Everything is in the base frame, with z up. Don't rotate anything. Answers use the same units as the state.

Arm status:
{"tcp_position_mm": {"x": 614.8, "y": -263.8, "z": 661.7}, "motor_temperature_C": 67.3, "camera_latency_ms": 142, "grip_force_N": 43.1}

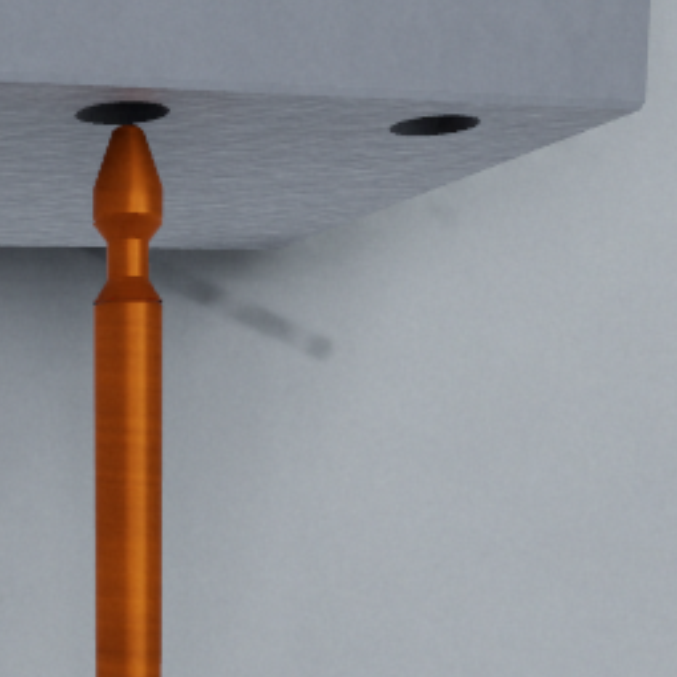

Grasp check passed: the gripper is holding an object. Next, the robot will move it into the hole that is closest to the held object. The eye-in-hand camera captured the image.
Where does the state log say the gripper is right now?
{"x": 614.8, "y": -263.8, "z": 661.7}
